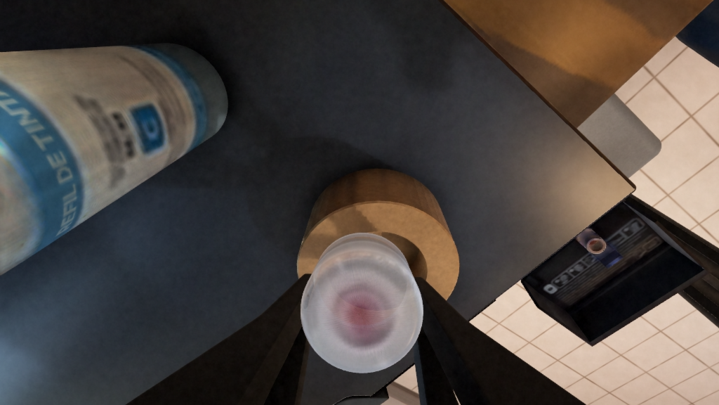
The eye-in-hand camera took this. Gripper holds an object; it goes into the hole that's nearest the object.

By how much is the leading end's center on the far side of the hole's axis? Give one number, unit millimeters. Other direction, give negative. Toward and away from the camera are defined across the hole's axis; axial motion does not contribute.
-4.7
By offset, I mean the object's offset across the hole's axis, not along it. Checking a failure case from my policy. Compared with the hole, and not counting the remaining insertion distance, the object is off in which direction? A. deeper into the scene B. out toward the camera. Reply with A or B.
B
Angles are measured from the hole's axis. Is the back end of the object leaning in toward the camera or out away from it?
toward
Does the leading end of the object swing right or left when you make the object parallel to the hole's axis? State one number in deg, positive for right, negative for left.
1
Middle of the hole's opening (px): [377, 273]
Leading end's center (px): [362, 280]
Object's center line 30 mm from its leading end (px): [361, 309]
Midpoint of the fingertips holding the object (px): [362, 289]
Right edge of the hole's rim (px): [427, 273]
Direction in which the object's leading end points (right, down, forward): [0.02, -0.03, 1.00]
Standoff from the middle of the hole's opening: 9.8 mm
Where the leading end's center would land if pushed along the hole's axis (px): [363, 264]
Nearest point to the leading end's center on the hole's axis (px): [378, 290]
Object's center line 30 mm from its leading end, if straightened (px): [360, 350]
